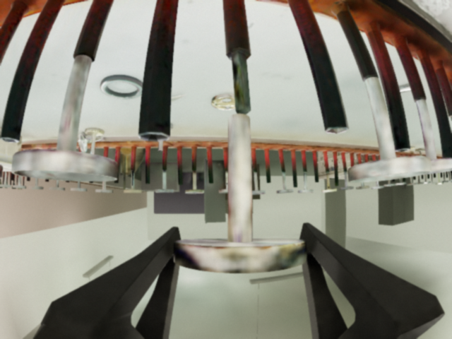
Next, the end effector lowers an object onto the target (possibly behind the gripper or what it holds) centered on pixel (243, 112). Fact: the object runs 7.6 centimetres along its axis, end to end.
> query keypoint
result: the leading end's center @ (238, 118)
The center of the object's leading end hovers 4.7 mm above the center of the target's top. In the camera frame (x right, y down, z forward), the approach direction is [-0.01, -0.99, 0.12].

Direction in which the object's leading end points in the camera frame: [0.00, -0.97, 0.26]
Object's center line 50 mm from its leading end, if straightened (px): (241, 209)
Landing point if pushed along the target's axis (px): (238, 111)
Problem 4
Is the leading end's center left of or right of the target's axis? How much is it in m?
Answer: Left, 0.003 m
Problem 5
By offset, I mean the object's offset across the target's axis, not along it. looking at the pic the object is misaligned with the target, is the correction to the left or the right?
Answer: to the right
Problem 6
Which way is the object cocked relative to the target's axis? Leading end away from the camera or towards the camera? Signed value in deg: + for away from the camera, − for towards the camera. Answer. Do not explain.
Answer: 8.0
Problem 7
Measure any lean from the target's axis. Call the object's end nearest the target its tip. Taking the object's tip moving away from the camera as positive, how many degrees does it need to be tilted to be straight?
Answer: -8.0°
